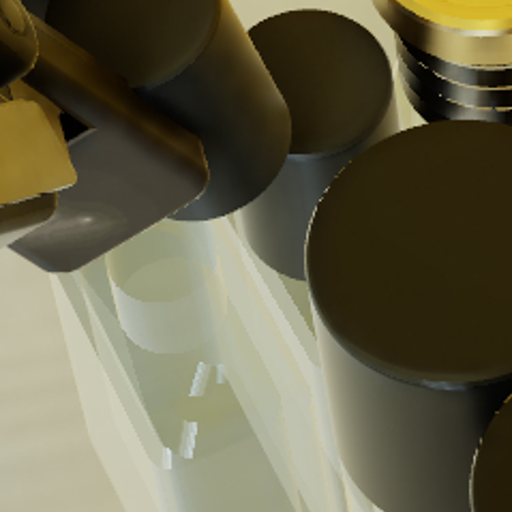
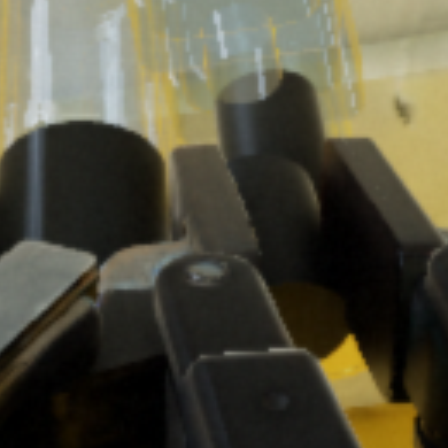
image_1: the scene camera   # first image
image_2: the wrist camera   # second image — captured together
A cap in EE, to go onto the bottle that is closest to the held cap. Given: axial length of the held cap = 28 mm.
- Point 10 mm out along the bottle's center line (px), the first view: (151, 207)
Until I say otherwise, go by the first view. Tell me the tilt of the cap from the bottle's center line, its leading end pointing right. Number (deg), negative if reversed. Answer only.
11
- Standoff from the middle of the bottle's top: 20.1 mm
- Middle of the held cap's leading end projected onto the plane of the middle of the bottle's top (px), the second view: (239, 107)
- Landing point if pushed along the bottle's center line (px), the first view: (224, 238)
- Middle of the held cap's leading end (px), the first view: (205, 143)
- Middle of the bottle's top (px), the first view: (161, 254)
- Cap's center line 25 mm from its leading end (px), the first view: (136, 23)
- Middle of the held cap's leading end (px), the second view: (252, 200)
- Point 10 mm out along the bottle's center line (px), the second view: (250, 123)
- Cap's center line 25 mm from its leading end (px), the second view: (282, 317)
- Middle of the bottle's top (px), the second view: (244, 78)
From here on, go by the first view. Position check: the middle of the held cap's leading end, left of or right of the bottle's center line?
Right
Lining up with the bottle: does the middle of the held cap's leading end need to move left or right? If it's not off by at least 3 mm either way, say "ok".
Left
